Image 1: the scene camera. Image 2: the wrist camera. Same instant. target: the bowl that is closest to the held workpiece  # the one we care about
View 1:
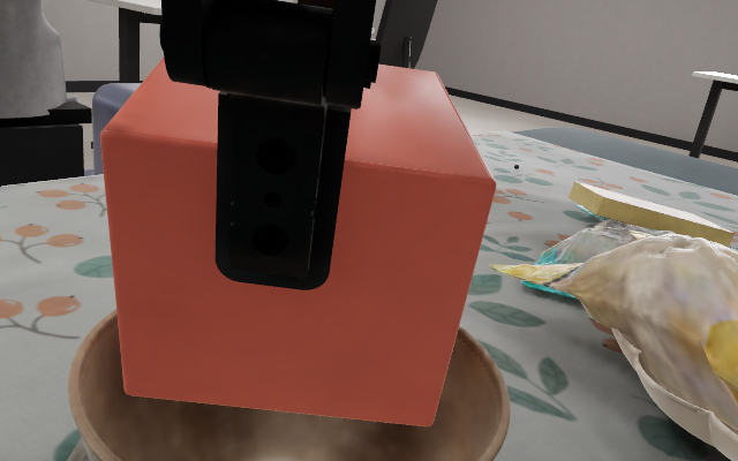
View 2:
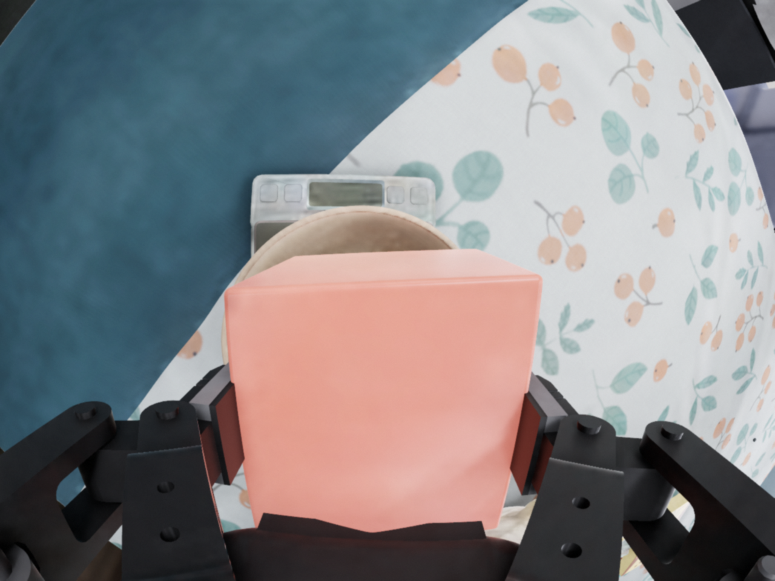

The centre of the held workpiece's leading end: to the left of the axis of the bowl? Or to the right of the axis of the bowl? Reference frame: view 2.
right
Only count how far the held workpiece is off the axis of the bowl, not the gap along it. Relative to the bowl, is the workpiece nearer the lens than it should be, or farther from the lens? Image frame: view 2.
Nearer
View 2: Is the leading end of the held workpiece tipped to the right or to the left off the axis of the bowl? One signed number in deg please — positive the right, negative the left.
9
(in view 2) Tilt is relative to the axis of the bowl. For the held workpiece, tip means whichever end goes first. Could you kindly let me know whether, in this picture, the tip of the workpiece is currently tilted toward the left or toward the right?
The tip is tilted toward the right.
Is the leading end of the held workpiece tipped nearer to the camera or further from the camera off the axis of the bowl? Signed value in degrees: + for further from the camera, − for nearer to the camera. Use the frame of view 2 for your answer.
4
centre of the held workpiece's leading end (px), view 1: [288, 318]
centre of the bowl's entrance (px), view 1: [299, 358]
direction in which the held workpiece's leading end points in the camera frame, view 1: [-0.13, 0.85, 0.50]
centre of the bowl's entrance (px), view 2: [359, 350]
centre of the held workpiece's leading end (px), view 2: [382, 344]
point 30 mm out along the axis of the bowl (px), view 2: [368, 379]
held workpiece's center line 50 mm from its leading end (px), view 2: [379, 403]
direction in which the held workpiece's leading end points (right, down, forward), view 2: [0.00, -0.19, 0.98]
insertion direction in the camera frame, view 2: [-0.17, -0.20, 0.97]
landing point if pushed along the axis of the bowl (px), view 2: [379, 338]
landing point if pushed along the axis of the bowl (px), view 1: [286, 341]
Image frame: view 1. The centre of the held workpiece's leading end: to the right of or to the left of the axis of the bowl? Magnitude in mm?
left, 4.4 mm
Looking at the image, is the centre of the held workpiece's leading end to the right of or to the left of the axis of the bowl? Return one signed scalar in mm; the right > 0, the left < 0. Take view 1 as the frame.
-4.4
